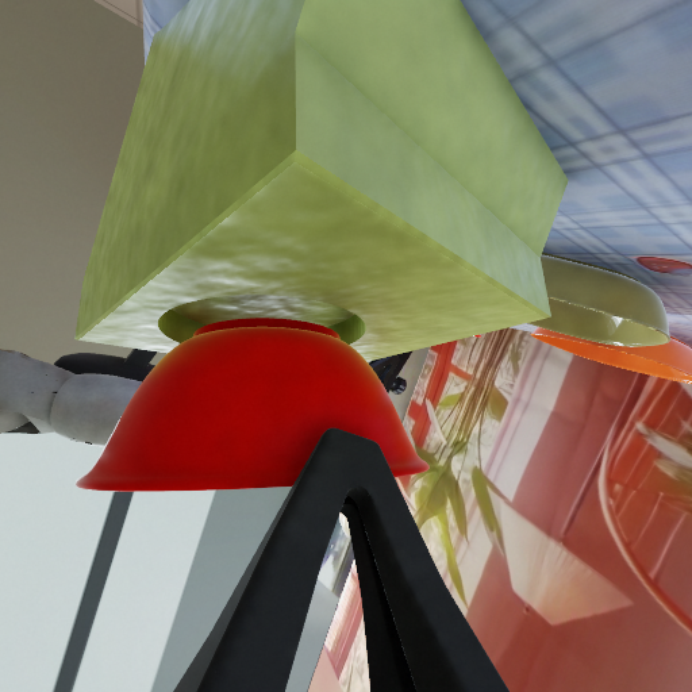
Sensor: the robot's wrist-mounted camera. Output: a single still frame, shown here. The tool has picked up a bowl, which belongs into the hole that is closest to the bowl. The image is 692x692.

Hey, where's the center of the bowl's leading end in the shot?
[269, 340]

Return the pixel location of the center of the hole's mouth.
[267, 333]

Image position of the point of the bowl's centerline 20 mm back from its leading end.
[268, 393]

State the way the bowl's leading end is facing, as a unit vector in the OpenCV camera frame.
[-0.03, -0.97, 0.25]

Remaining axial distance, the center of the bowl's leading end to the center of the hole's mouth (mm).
5.0 mm

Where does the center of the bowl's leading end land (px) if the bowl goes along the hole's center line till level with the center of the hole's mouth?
[269, 328]

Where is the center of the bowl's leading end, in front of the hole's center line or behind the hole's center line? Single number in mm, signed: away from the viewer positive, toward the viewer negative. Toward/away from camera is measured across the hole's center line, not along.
-6.7

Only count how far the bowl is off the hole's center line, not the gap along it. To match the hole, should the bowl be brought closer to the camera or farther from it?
Farther
